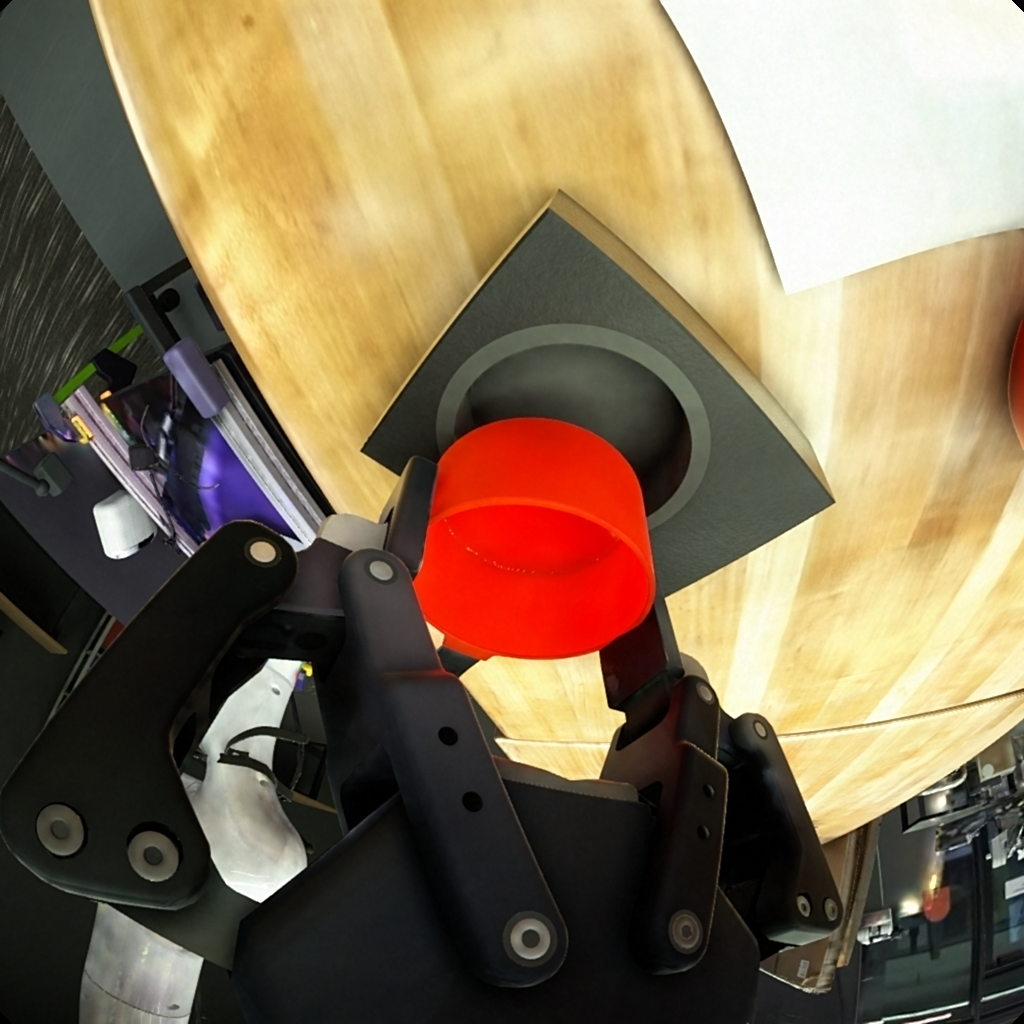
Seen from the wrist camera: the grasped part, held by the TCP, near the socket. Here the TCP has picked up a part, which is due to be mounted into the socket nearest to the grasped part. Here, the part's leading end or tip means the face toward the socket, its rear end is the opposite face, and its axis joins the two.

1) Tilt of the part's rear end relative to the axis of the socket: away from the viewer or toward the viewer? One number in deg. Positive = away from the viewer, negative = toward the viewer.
-2
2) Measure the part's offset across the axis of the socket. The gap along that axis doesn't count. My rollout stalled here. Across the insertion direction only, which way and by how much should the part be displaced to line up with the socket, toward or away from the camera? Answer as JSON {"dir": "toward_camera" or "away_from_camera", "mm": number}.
{"dir": "toward_camera", "mm": 15.6}
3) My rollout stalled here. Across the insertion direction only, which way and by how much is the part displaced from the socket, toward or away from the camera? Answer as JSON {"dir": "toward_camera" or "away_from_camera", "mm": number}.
{"dir": "away_from_camera", "mm": 15.6}
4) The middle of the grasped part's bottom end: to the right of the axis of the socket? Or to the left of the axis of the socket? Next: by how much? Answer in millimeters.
Left, 7.6 mm
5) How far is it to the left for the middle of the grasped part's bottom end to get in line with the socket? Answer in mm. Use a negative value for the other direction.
-7.6
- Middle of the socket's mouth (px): [571, 452]
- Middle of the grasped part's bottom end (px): [535, 503]
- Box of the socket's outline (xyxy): [454, 343, 691, 534]
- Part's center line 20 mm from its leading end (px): [529, 556]
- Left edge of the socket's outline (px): [453, 435]
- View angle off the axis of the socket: 39°
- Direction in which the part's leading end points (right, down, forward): [0.12, -0.68, 0.72]
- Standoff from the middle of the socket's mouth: 5.9 mm
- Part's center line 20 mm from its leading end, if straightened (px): [525, 557]
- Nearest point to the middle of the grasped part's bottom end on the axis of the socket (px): [569, 466]
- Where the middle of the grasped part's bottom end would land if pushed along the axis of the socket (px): [538, 489]
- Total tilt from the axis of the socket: 4°
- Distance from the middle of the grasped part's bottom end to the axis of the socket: 17.4 mm
